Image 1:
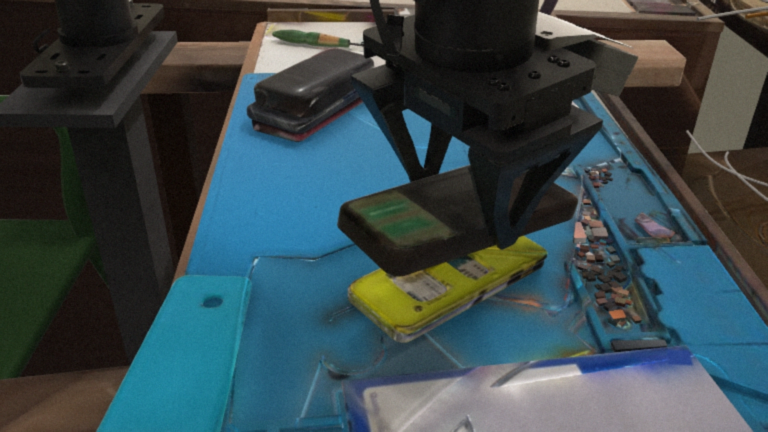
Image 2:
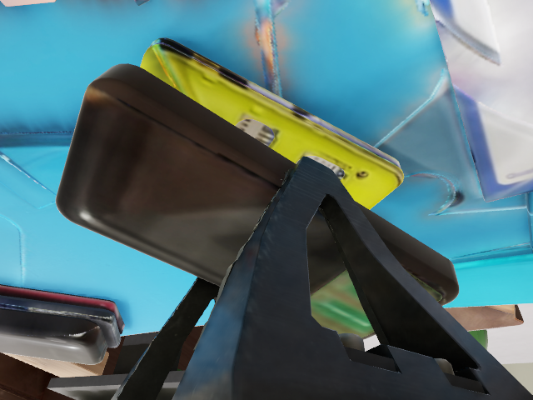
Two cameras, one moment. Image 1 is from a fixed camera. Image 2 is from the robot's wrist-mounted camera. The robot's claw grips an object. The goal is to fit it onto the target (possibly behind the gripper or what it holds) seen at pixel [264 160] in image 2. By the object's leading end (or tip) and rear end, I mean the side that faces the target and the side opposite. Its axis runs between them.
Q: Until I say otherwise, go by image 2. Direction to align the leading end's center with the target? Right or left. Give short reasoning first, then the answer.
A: Leading end at (263,227), target at (264,160)
Gap along the axis ≈ 37.1 mm
Pushed straight on, it lands at (270,160)
Its miss has a component of 5.9 px right
Scale that way ≈ 2.28 px/mm
Offset = 5.9 / 2.28 = 2.6 mm
So: Left

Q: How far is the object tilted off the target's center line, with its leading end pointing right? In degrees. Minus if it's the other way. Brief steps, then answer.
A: Leading end at (263,227)
10 mm back along its center line: (258,248)
If it were straight, that would be at (260,249)
The difference has a component of 2.1 px left
At about 2.82 px/mm, that's 2.1 / 2.82 = 0.7 mm
Its rear end leans asin(0.7 / 10) = 4° that way, so its leading end points right
So: 4

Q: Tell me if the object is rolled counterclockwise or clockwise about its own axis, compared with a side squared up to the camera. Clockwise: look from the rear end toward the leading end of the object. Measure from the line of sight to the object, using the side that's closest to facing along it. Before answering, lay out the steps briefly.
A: Across its leading end, its midline runs from (87,130) to (396,299)
Square to the camera, that would run from (85,190) to (441,264)
So it's rolled about 25° clockwise
So: Clockwise

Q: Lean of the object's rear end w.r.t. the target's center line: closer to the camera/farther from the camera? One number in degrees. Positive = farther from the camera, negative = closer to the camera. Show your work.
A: If it were straight, the object would be seen about 53° from end-on
It's seen about 49° from end-on
Its rear end leans 53 - 49 = 4° closer to the camera, so its leading end points farther from the camera
So: -4

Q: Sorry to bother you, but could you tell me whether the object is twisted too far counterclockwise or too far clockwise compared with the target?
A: Clockwise

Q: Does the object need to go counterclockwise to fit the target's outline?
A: Yes

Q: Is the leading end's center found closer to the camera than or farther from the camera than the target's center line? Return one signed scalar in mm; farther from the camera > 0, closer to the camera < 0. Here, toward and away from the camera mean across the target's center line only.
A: -0.7

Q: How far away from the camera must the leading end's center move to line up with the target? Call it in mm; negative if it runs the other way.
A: 0.7
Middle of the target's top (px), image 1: (452,267)
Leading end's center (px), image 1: (455,218)
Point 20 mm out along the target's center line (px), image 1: (454,240)
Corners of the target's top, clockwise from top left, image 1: (345,283), (488,214), (551,251), (406,333)
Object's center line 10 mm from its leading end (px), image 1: (458,203)
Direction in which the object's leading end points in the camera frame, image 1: [-0.10, 0.85, 0.52]
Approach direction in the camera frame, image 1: [-0.01, 0.84, 0.55]
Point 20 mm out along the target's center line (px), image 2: (260,193)
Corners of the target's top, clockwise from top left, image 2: (148,41), (412,175), (338,236), (115,144)
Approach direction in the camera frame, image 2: [0.08, -0.74, 0.66]
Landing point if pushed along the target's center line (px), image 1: (451,269)
